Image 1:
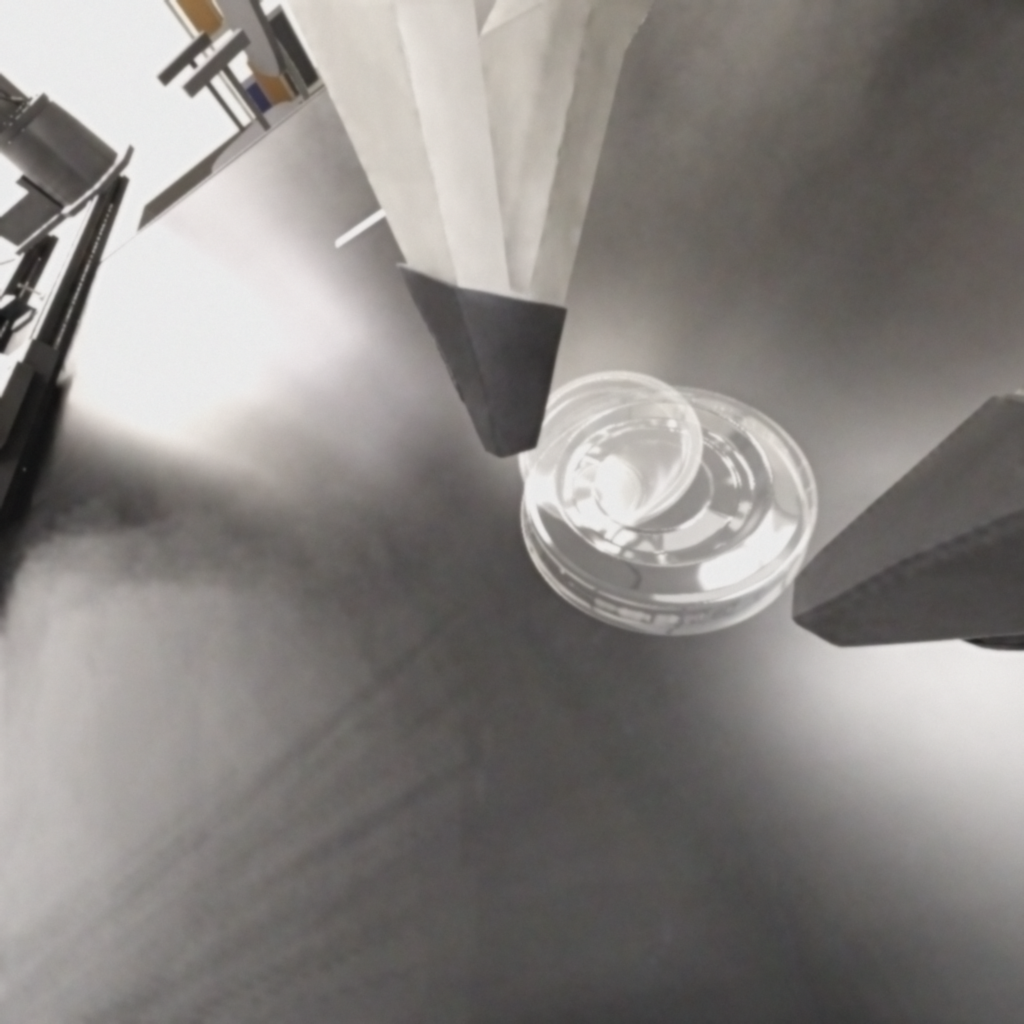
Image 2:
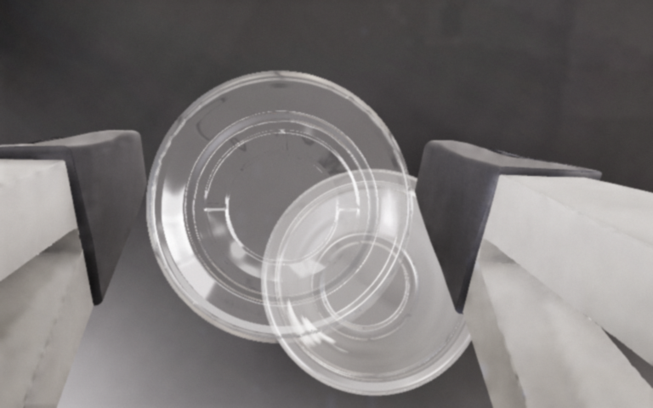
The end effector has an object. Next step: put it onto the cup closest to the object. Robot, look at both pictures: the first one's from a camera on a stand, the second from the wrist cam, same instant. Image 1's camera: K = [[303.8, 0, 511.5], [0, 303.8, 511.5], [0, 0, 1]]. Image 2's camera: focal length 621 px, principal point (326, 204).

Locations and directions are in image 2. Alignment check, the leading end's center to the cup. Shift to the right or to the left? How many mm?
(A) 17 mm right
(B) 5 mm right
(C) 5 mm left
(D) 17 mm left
A

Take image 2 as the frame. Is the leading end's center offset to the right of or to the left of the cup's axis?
left

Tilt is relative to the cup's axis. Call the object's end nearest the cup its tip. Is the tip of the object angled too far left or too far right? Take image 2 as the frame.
Too far left

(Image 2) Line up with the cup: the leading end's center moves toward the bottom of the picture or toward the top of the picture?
down

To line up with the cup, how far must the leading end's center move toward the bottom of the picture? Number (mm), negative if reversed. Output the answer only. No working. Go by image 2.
+12

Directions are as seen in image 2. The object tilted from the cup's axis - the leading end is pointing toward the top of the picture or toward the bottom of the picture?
up
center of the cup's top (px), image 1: (602, 442)
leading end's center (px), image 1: (646, 497)
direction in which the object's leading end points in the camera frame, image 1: [0.26, 0.48, 0.84]
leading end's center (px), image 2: (281, 206)
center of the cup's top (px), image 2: (373, 278)
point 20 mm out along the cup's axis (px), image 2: (381, 273)
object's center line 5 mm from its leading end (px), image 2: (281, 207)
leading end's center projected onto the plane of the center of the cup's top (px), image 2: (286, 216)
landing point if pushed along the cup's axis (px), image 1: (640, 516)

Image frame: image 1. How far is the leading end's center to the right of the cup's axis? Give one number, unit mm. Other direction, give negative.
+10

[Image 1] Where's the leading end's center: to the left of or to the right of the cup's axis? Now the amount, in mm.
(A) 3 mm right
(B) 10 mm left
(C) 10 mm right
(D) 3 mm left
C
